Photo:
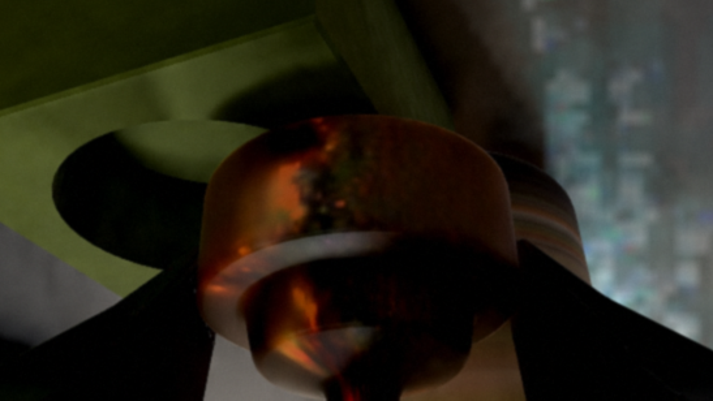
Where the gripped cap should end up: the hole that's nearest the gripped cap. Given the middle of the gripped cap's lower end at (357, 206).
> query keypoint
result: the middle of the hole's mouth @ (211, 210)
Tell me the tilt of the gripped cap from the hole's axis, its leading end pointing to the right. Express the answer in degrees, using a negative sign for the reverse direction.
+0.8

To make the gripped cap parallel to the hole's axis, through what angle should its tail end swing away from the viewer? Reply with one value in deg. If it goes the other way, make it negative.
+1.6

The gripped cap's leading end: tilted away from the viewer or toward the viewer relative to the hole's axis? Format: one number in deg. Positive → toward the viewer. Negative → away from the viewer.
-1.6

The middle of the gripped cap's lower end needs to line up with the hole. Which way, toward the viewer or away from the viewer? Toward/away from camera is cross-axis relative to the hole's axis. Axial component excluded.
away

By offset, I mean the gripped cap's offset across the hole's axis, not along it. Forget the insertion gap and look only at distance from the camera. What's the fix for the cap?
Move it away from the camera.

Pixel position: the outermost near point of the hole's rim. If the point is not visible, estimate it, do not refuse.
(201, 119)

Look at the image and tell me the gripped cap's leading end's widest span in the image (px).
303 px

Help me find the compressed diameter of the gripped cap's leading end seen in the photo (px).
163 px

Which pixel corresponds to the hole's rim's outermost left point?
(55, 206)

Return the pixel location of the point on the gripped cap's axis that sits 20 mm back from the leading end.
(359, 303)

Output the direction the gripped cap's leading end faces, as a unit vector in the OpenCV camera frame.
[-0.03, -0.78, 0.62]

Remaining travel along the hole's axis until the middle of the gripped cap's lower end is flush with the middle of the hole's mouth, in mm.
1.7 mm

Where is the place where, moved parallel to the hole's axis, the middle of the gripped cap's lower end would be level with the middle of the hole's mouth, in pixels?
(357, 198)

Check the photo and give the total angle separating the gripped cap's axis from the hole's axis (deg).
1.8 degrees
